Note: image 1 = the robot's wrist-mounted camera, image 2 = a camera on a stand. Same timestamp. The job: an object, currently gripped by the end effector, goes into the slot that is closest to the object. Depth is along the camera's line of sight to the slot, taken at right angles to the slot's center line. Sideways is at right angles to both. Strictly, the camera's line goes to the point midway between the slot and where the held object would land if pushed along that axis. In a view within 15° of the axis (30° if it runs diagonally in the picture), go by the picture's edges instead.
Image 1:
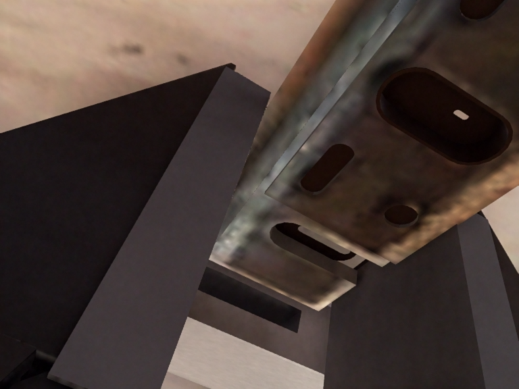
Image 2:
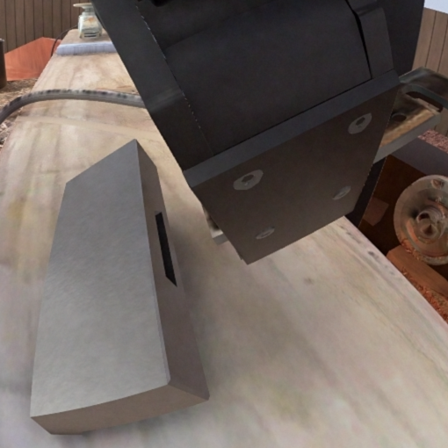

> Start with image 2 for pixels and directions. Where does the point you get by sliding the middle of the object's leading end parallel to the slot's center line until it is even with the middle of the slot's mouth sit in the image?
(158, 230)
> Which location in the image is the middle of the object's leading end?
(202, 205)
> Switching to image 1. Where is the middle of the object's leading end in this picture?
(254, 273)
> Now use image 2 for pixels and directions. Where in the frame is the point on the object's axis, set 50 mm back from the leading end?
(370, 118)
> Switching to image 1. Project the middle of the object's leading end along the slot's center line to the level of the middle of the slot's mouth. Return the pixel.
(226, 300)
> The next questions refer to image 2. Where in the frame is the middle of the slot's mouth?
(163, 239)
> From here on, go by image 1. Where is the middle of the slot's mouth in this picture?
(236, 293)
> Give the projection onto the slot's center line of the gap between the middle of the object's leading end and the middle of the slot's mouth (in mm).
13 mm
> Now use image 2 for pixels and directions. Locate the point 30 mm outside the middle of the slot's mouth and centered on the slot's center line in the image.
(267, 181)
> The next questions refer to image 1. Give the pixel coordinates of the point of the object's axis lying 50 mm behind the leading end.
(506, 23)
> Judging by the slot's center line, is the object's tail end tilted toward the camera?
no
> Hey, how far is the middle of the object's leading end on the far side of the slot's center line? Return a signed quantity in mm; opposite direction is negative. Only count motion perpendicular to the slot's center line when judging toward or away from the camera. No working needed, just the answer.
-3
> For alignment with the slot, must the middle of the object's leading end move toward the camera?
no
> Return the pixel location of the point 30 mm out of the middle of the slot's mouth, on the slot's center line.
(314, 216)
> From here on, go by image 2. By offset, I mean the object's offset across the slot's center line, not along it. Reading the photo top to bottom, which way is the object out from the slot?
Toward the top
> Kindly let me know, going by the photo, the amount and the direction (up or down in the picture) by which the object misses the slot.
Up, 3 mm
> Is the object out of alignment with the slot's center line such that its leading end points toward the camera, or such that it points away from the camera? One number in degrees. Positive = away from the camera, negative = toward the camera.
-1
